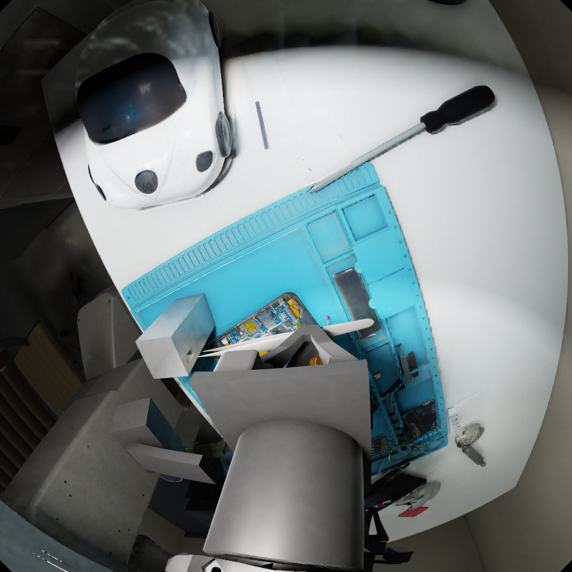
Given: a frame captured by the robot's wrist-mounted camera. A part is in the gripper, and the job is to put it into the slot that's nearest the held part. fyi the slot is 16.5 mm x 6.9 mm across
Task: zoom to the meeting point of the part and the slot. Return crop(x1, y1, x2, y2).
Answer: crop(150, 300, 250, 400)
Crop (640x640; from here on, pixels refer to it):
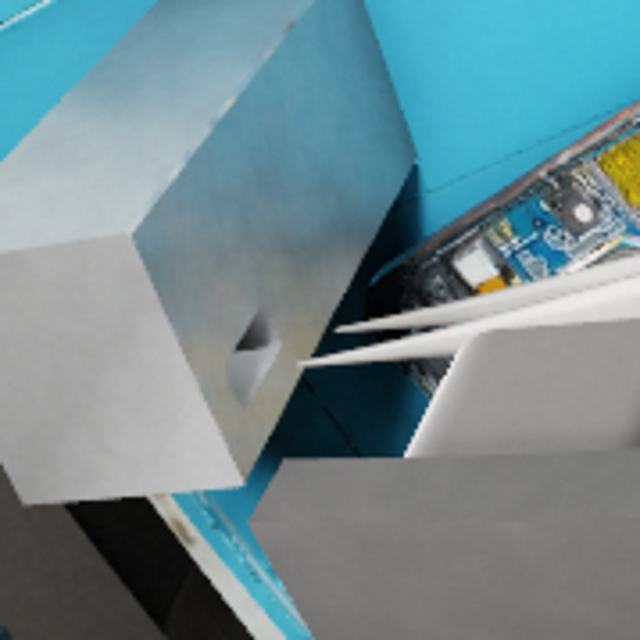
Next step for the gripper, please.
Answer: Twist the part 14.7 degrees counterclockwise, as seen from its back end. Move the part 4.6 mm away from the camera. Then slide it straight in.
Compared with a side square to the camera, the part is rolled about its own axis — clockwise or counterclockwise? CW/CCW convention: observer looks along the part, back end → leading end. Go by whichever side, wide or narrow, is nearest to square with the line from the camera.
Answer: Counterclockwise
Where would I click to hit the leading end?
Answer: (317, 347)
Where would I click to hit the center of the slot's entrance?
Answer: (253, 355)
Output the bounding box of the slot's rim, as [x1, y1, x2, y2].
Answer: [226, 305, 280, 407]
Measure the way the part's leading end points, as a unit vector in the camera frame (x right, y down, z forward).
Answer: [-0.98, 0.21, 0.07]
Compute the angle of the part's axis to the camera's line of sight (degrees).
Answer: 65.3
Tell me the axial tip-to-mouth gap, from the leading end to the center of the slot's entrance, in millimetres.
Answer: 11.4
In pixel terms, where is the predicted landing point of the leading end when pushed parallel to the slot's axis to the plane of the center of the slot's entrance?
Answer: (237, 357)
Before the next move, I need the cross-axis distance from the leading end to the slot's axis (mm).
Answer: 4.6
